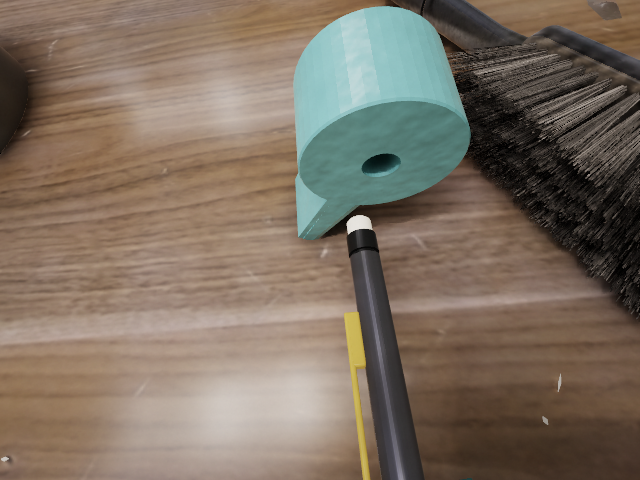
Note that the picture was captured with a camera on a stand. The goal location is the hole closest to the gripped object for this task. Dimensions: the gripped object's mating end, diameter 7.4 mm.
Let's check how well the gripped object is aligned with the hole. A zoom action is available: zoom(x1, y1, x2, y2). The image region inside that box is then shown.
zoom(250, 100, 500, 350)
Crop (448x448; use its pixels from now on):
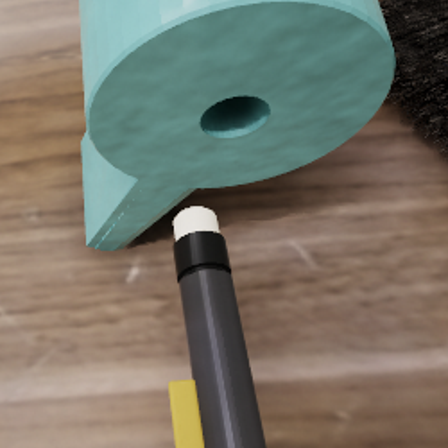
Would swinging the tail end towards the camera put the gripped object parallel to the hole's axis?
No
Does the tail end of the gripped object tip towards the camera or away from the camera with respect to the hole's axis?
Towards
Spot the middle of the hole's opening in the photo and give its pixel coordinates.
(234, 118)
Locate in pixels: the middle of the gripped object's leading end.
(194, 216)
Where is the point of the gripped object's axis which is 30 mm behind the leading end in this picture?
(230, 427)
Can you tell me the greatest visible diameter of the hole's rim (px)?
72 px
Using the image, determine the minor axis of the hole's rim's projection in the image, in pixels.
39 px
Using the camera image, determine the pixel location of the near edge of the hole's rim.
(233, 97)
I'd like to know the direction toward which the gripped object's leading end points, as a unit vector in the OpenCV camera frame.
[-0.07, -0.84, 0.53]
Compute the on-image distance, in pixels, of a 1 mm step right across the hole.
6.7
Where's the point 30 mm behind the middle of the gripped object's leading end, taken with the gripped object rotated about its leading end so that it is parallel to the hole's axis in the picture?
(223, 434)
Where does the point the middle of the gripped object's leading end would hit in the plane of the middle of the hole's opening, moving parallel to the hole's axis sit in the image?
(181, 124)
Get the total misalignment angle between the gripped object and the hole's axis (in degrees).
11°
